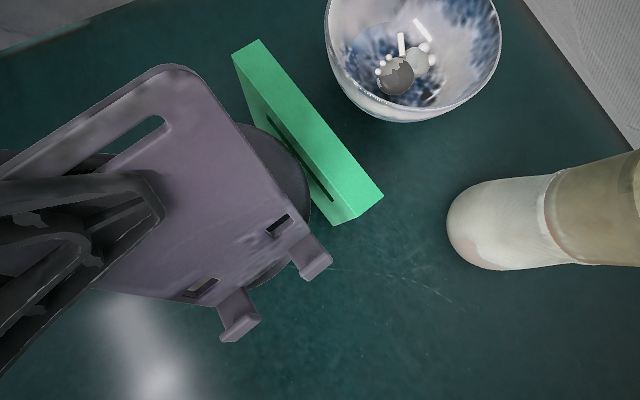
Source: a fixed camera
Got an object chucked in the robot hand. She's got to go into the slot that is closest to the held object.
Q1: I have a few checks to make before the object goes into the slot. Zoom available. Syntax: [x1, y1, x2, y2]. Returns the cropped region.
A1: [80, 0, 390, 310]
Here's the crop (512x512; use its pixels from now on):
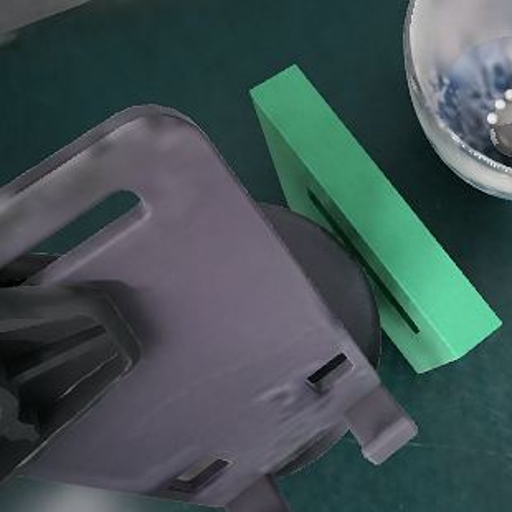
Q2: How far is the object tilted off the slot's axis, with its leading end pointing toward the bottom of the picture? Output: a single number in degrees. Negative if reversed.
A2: -1
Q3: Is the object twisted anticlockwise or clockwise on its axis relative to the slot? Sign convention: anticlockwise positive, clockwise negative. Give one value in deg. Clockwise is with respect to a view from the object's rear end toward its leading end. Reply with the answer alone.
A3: -1
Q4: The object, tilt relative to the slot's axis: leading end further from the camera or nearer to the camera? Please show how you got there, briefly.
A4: If it were straight, the object would be seen about 79° from end-on
It's seen about 82° from end-on
Its rear end leans 82 - 79 = 3° further from the camera, so its leading end points nearer to the camera
Answer: Nearer
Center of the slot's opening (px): (361, 260)
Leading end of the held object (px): (353, 256)
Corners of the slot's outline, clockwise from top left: (305, 183), (420, 330), (416, 335), (308, 197)
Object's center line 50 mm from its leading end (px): (222, 353)
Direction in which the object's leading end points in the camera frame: [0.78, -0.61, 0.11]
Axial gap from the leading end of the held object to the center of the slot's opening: 3.2 mm
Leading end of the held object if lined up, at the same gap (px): (354, 265)
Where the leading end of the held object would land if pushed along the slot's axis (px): (361, 250)
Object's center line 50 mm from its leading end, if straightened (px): (217, 351)
